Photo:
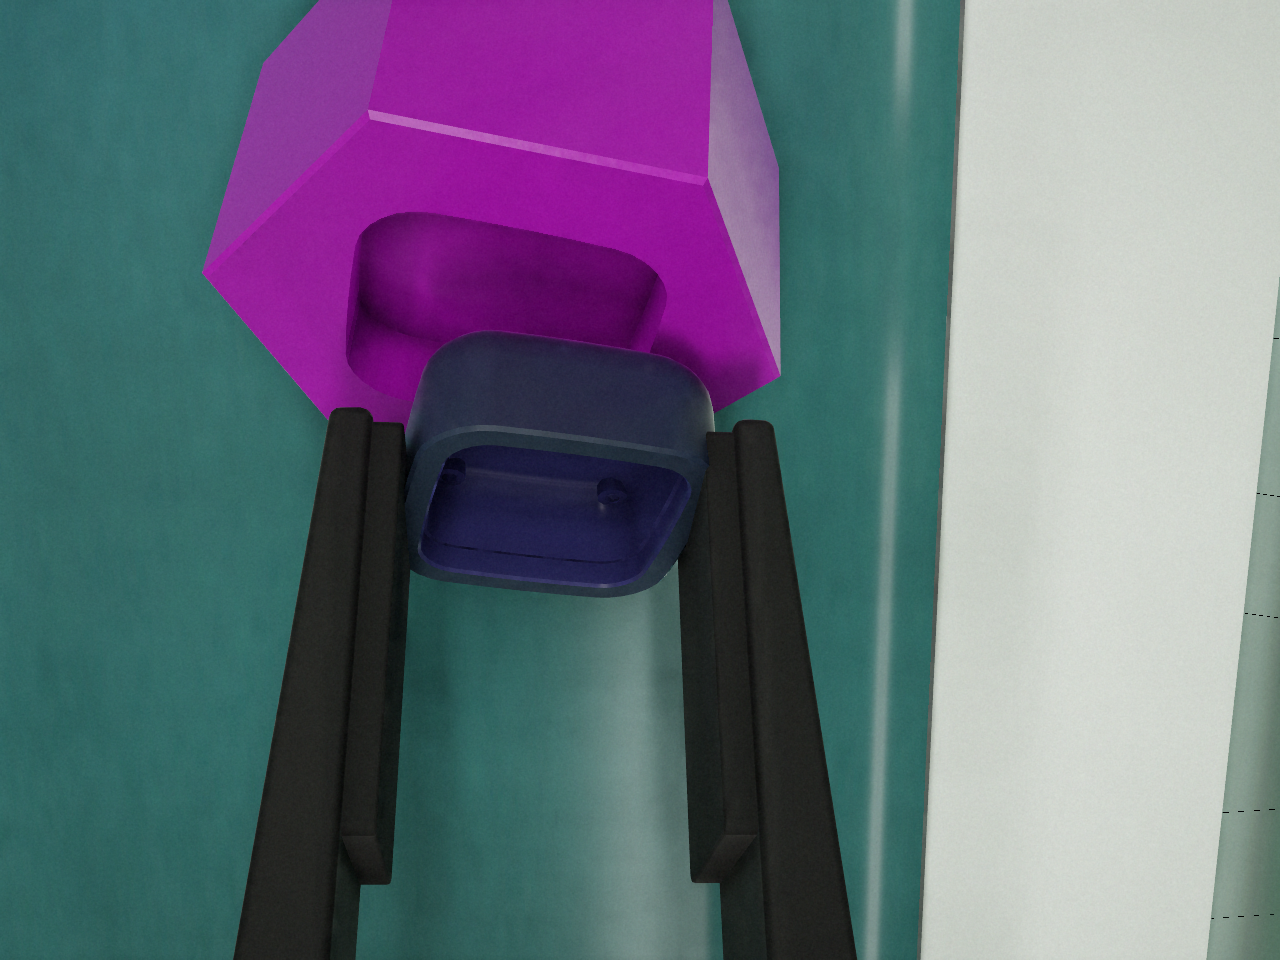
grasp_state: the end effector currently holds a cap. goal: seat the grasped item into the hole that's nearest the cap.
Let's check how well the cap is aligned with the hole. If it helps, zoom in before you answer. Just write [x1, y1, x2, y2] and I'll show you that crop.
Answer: [130, 50, 850, 770]
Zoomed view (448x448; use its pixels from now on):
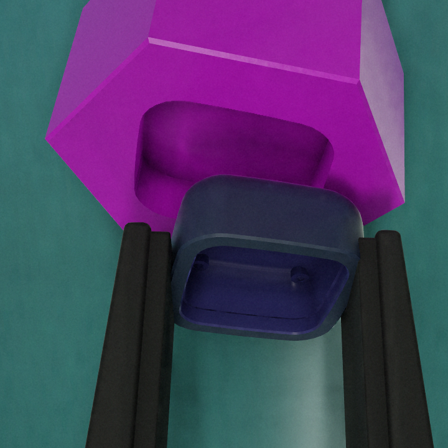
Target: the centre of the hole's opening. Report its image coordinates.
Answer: (230, 174)
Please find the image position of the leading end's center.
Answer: (262, 220)
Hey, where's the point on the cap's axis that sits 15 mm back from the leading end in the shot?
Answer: (261, 292)
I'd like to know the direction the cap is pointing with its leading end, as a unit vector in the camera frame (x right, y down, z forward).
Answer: [-0.03, -0.84, 0.54]
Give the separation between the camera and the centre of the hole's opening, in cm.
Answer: 14.7 cm
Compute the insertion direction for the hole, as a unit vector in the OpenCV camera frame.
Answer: [0.05, -0.84, 0.54]
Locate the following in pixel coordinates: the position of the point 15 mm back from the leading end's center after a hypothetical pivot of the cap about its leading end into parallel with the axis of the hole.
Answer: (254, 292)
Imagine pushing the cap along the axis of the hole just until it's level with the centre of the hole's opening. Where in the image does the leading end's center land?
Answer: (263, 207)
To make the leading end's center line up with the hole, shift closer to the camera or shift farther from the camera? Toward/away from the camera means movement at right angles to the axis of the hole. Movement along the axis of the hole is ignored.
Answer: closer
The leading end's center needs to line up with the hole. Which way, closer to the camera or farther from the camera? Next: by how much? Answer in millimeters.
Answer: closer, 8.4 mm
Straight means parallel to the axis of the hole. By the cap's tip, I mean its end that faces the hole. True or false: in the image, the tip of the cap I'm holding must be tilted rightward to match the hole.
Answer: True
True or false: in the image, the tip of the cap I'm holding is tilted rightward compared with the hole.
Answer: False
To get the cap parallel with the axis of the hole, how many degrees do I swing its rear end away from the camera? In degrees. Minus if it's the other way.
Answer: 1
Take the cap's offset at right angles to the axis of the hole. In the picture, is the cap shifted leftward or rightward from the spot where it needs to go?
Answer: It's shifted rightward.
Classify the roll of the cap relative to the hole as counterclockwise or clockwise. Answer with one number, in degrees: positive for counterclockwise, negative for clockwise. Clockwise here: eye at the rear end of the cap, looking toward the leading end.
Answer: -3
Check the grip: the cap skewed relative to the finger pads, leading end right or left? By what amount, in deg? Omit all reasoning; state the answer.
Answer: 0°
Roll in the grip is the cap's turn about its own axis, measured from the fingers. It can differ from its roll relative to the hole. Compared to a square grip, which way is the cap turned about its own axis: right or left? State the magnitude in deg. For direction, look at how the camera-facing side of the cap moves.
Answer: right, 10°
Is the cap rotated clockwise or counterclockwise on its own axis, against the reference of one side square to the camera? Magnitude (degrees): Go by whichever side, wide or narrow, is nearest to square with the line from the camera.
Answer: clockwise, 12°
